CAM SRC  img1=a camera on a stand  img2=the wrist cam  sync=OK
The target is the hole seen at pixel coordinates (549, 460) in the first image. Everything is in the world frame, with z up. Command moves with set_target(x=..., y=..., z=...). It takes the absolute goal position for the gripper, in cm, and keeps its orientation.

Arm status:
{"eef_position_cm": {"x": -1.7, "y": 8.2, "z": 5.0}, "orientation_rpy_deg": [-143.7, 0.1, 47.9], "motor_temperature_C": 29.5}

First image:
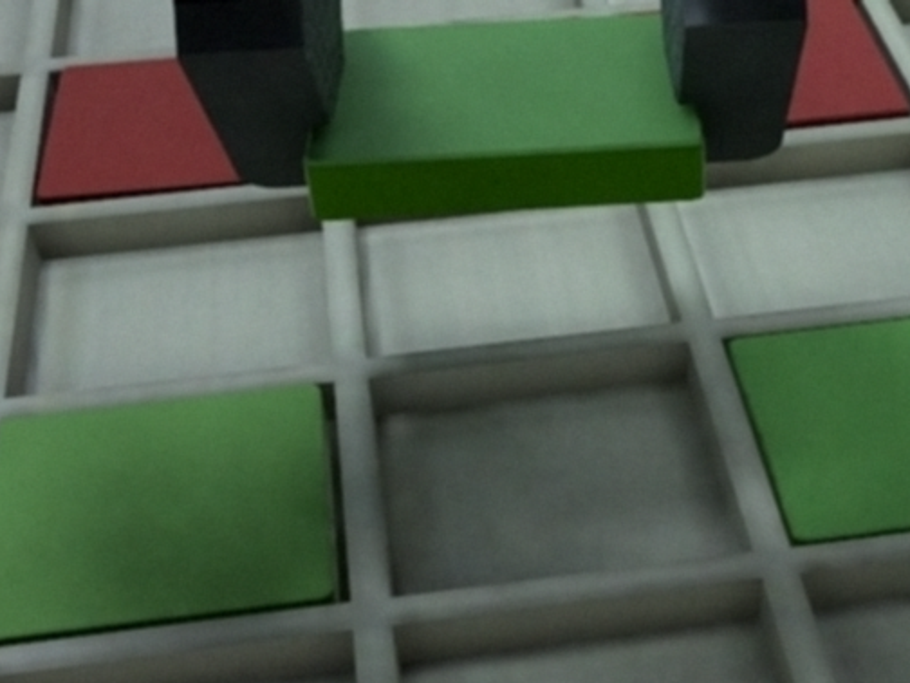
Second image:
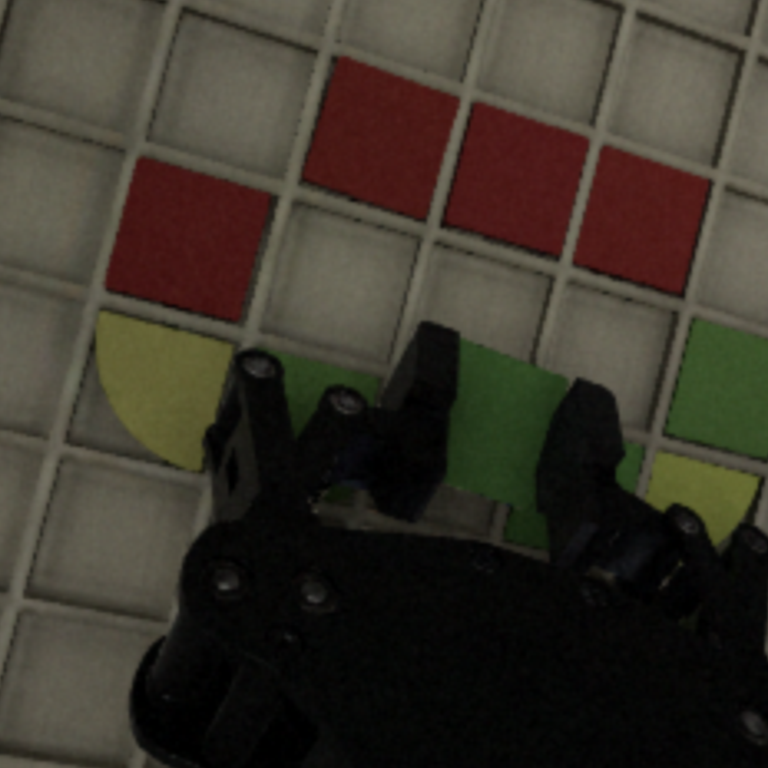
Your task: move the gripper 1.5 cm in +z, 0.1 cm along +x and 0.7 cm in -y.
set_target(x=-1.6, y=7.5, z=6.5)
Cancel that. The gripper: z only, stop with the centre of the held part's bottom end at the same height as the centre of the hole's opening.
set_target(x=-1.7, y=8.2, z=3.0)
